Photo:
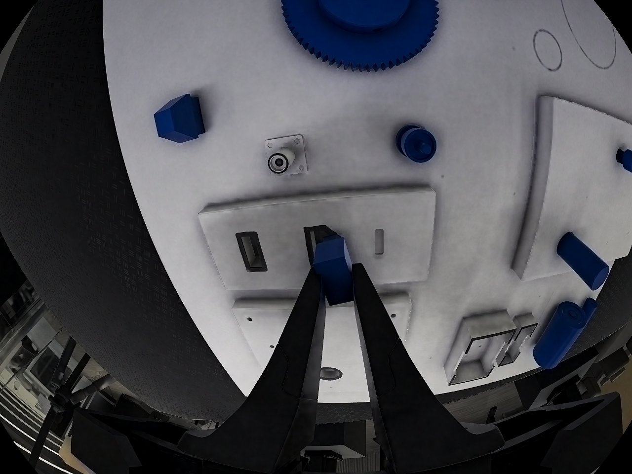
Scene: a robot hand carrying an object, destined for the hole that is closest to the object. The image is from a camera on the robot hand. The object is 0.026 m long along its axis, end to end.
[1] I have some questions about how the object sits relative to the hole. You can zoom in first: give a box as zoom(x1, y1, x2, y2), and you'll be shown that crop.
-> zoom(270, 200, 380, 310)
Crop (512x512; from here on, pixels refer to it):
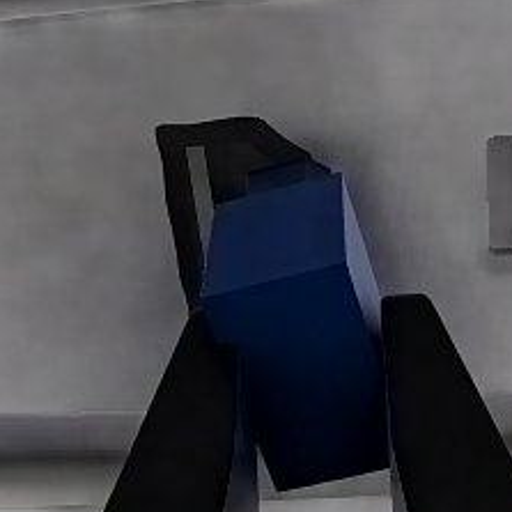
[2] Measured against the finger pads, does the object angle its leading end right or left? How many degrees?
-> 0°
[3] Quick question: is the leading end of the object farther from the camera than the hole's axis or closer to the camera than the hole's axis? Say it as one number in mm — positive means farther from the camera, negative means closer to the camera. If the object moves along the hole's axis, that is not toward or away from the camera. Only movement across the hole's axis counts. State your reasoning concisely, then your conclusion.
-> Leading end at [310, 232], hole at [243, 221]
Gap along the axis ≈ 2.5 mm
Pushed straight in, it lands at [311, 219]
Its miss has a component of 8.4 px closer to the camera
Scale that way ≈ 8.21 px/mm
Offset = 8.4 / 8.21 = 1.0 mm
=> -1.0
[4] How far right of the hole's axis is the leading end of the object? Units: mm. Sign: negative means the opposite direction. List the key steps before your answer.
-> Leading end at [310, 232], hole at [243, 221]
Gap along the axis ≈ 2.5 mm
Pushed straight in, it lands at [311, 219]
Its miss has a component of 66.8 px right
Scale that way ≈ 9.64 px/mm
Offset = 66.8 / 9.64 = 6.9 mm
=> 6.9
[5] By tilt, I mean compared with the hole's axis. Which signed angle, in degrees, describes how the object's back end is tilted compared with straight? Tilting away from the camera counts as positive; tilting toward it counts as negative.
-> -4°
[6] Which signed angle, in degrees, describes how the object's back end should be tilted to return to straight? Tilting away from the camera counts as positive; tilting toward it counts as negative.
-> +4°
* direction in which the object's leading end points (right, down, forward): [0.07, -0.43, 0.90]
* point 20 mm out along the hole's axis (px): [227, 338]
